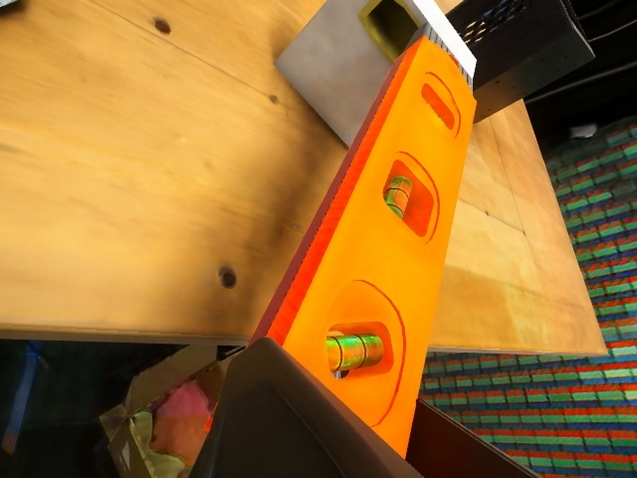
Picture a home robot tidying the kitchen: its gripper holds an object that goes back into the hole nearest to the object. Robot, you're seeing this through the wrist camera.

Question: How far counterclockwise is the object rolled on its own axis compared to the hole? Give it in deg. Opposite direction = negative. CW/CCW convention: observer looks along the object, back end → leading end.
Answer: 0
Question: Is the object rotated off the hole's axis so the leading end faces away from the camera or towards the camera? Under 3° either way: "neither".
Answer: towards
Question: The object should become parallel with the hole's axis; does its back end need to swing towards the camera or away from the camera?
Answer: towards
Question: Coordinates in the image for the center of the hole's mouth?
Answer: (401, 39)
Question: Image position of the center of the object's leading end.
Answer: (444, 55)
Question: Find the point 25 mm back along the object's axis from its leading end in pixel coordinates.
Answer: (436, 77)
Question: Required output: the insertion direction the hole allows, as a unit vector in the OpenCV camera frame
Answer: [0.34, -0.66, 0.67]
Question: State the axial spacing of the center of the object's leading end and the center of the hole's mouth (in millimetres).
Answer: 6
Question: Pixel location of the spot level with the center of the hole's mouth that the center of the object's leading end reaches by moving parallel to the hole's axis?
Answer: (446, 51)
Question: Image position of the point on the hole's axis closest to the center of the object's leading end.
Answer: (399, 43)
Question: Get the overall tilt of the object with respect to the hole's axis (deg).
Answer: 5
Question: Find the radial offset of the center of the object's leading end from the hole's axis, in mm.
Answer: 25
